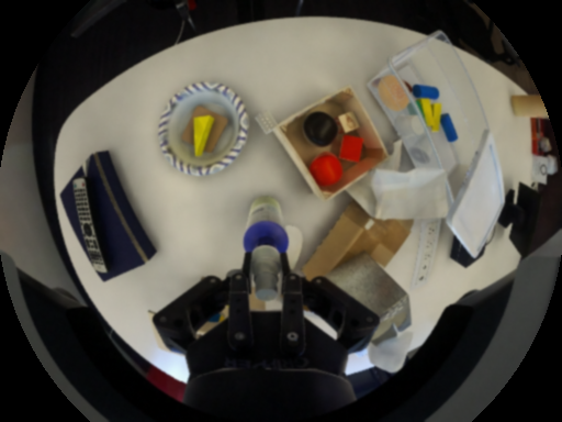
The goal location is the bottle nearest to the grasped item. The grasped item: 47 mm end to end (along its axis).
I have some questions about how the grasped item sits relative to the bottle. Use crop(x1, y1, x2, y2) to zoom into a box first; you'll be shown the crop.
crop(210, 230, 320, 340)
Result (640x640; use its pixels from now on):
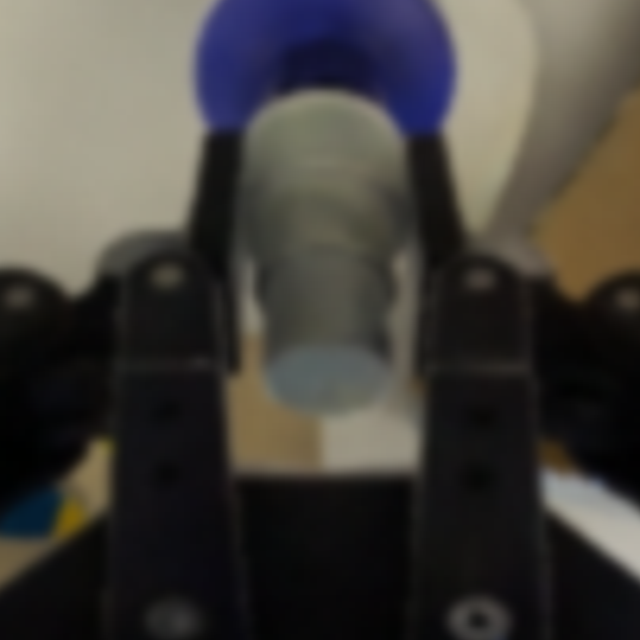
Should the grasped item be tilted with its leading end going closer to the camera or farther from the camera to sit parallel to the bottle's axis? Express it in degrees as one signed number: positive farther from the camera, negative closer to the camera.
+9
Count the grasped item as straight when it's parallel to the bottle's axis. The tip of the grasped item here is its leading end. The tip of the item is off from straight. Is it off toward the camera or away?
toward
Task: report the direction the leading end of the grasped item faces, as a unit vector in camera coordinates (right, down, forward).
[-0.06, -0.44, 0.89]
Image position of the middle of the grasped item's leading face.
(322, 156)
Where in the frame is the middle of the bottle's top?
(324, 127)
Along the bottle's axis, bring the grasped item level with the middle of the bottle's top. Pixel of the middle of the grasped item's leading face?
(321, 118)
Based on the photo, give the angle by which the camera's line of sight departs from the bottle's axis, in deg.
29°
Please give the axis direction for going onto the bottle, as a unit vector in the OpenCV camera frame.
[-0.08, -0.30, 0.95]
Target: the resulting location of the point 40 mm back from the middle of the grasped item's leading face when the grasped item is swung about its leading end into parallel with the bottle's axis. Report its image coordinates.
(325, 307)
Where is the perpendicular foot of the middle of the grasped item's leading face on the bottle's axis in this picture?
(324, 165)
